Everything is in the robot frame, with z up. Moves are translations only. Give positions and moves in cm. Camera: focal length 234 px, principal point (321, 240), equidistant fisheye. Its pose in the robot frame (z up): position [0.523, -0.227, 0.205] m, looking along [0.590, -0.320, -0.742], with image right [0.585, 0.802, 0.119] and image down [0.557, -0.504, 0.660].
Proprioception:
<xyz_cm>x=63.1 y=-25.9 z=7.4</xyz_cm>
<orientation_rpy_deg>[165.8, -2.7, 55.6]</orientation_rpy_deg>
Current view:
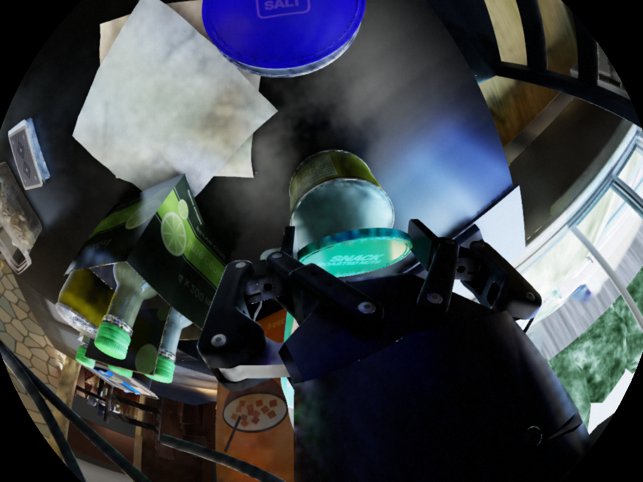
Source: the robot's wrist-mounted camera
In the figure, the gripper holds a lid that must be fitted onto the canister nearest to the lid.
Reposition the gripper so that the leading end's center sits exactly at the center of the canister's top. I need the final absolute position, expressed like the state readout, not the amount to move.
x=62.5 y=-25.8 z=4.9
